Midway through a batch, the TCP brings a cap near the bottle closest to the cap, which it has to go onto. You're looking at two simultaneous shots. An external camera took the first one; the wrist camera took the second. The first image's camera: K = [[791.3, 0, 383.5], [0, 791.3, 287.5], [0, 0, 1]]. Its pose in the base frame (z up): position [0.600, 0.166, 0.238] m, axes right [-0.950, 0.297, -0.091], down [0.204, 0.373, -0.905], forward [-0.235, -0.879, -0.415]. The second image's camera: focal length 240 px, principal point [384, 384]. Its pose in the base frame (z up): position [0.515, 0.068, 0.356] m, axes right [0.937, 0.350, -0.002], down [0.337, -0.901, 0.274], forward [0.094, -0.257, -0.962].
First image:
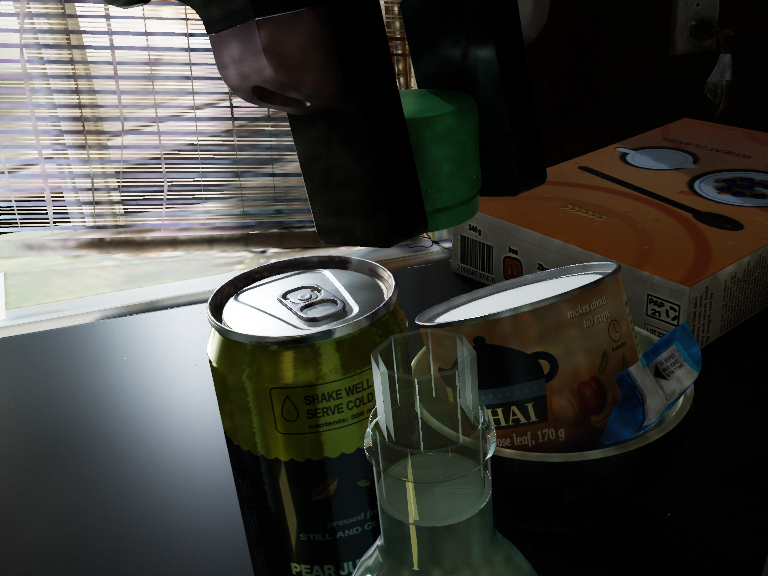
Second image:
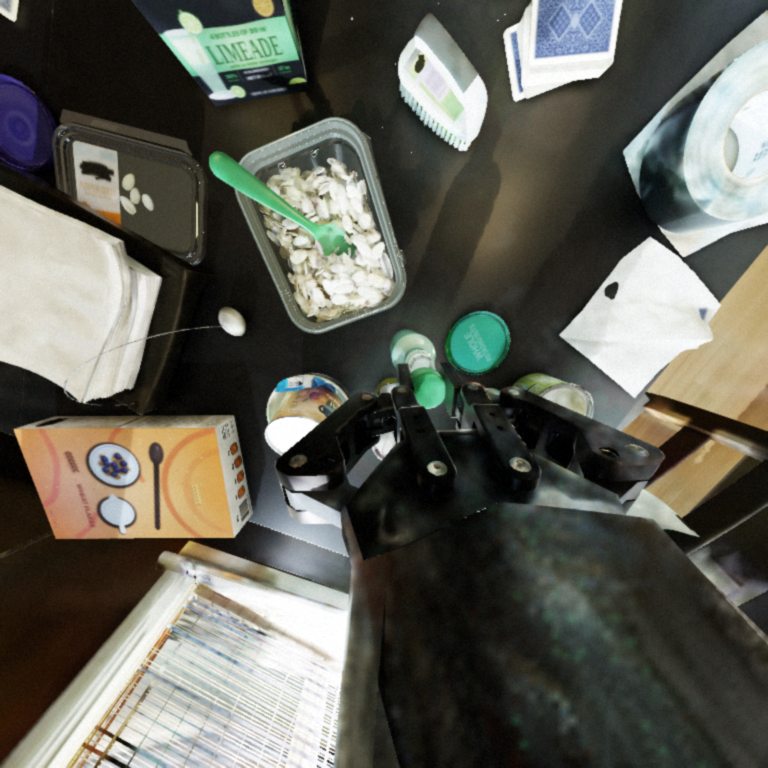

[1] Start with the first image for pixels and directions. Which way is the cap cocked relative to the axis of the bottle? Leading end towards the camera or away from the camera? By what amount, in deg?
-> Away, 1°

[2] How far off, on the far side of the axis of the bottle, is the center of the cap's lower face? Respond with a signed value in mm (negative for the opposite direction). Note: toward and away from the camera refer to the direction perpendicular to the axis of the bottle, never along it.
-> 6.0

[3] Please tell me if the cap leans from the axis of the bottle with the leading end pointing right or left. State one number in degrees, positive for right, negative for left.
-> -1
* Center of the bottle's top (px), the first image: [422, 352]
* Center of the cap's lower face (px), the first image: [412, 209]
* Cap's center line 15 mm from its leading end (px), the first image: [407, 129]
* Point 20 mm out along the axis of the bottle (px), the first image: [415, 256]
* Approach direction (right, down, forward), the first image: [0.09, 0.91, 0.42]
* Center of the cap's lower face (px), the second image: [423, 383]
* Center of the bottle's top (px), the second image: [423, 369]
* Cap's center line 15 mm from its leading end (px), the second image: [426, 389]
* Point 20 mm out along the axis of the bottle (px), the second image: [427, 375]
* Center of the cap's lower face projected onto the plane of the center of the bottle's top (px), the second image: [418, 374]
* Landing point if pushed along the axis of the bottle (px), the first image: [423, 338]

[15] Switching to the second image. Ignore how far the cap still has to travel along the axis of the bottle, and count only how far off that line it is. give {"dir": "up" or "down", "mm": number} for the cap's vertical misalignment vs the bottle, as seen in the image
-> {"dir": "down", "mm": 4.5}
